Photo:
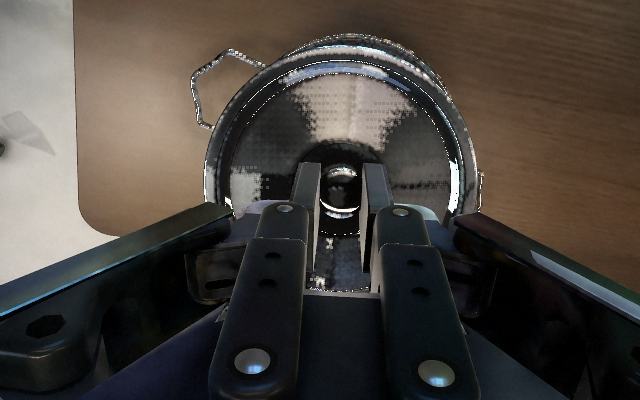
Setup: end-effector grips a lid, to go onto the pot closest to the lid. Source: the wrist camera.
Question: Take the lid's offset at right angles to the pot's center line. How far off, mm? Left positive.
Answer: 6.9 mm

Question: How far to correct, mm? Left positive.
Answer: -6.9 mm

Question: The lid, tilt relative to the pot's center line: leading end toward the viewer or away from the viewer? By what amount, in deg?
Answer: 12° away

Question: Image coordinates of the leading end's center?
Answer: [340, 187]

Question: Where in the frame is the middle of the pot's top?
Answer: [348, 153]

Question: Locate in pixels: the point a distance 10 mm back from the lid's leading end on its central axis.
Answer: [341, 192]

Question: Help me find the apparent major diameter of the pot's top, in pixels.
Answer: 228

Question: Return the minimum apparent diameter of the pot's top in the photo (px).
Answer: 217

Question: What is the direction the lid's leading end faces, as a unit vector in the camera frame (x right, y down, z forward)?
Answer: [0.01, -0.20, 0.98]

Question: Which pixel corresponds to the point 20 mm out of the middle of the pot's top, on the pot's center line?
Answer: [353, 168]

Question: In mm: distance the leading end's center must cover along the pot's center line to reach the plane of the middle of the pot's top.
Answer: 38.3 mm

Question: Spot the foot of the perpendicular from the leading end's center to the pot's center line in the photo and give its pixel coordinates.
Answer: [359, 185]

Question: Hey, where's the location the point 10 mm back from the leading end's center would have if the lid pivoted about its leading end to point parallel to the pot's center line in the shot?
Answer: [342, 198]

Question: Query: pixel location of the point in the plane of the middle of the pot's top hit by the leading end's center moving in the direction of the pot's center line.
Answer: [332, 155]
